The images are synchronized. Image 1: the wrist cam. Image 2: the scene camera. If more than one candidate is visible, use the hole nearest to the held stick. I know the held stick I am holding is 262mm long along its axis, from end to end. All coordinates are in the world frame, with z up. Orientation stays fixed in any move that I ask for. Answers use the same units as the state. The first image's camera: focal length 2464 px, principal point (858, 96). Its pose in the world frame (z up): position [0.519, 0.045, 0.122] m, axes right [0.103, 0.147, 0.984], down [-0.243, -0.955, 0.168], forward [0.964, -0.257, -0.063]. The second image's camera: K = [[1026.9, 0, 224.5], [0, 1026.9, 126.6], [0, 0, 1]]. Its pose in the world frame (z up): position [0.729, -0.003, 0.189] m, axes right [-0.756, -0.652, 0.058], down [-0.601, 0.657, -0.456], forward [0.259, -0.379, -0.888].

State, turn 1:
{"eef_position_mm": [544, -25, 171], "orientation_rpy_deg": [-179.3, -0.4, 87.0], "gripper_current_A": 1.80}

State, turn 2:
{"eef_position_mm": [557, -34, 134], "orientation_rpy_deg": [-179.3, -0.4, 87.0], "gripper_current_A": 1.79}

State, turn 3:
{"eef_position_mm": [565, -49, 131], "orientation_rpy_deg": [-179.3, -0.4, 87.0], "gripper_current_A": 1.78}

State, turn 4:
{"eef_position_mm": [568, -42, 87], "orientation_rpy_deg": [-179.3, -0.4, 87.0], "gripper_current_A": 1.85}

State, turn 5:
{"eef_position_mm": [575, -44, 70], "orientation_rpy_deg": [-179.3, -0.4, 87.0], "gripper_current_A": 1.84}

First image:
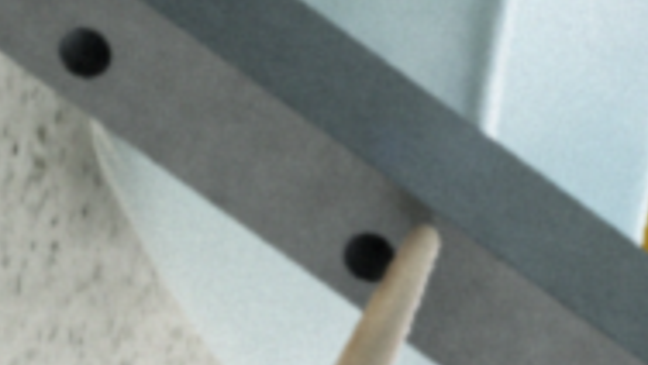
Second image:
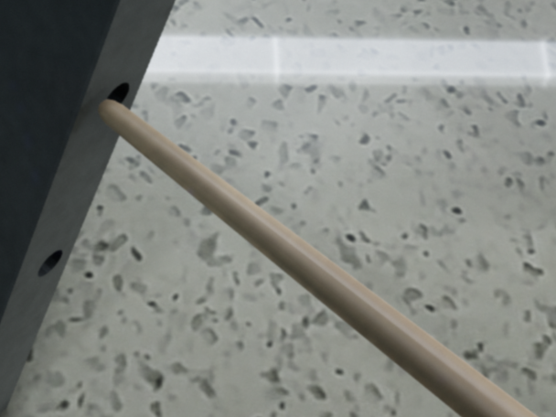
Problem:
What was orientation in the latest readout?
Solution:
[-179.3, -0.4, 87.0]

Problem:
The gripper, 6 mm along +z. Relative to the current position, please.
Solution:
[0, 0, 6]

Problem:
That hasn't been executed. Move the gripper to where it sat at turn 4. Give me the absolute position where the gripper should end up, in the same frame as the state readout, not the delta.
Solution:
[568, -42, 87]

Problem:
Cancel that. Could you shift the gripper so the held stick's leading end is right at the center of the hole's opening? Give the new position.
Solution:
[577, -49, 63]
